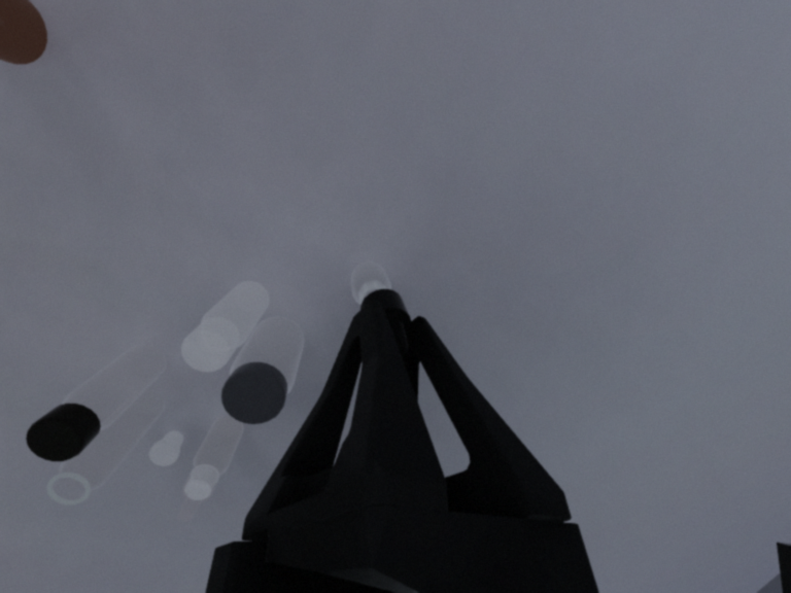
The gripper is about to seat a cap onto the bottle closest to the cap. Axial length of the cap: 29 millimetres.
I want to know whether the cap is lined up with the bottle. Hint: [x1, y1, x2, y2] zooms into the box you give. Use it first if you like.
[330, 250, 440, 360]
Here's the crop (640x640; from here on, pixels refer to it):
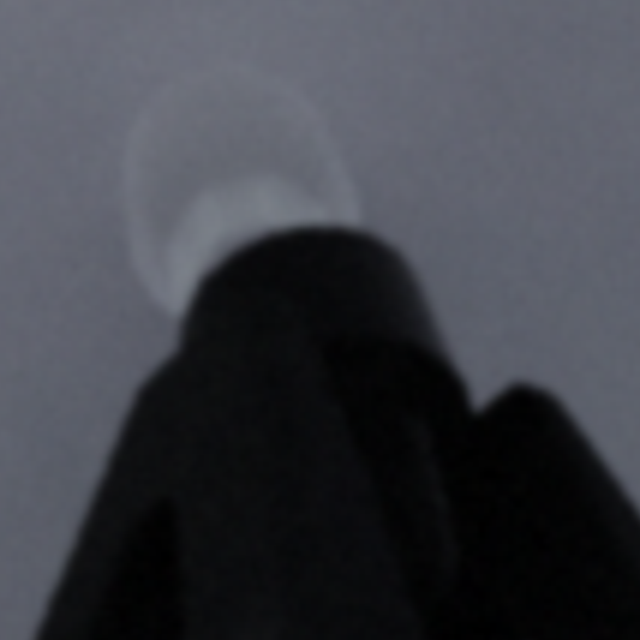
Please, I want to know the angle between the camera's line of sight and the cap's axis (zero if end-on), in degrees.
39
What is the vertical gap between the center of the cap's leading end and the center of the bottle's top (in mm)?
11.4
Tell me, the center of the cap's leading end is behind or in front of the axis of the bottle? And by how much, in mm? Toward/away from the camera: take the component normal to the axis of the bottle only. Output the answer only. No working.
0.2 mm in front
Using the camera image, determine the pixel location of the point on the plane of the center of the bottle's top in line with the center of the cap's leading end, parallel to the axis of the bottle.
(289, 283)
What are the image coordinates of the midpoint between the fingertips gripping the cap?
(348, 390)
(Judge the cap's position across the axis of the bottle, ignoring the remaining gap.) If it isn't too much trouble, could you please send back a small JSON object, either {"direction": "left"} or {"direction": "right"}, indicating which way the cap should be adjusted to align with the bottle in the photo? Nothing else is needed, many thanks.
{"direction": "left"}
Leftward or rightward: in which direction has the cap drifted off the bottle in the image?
Rightward
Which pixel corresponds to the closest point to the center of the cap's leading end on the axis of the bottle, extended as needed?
(274, 340)
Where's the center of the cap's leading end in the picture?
(303, 328)
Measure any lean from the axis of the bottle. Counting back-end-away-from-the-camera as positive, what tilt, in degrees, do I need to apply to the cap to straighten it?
-20 degrees
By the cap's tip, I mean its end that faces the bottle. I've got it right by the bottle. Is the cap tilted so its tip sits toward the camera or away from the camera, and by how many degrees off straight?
Tip toward the camera, 20°
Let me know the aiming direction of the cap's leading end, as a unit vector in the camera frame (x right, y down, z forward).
[-0.23, -0.57, 0.79]
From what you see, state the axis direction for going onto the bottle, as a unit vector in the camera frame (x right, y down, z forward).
[-0.13, -0.28, 0.95]
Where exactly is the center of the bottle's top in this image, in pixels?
(261, 294)
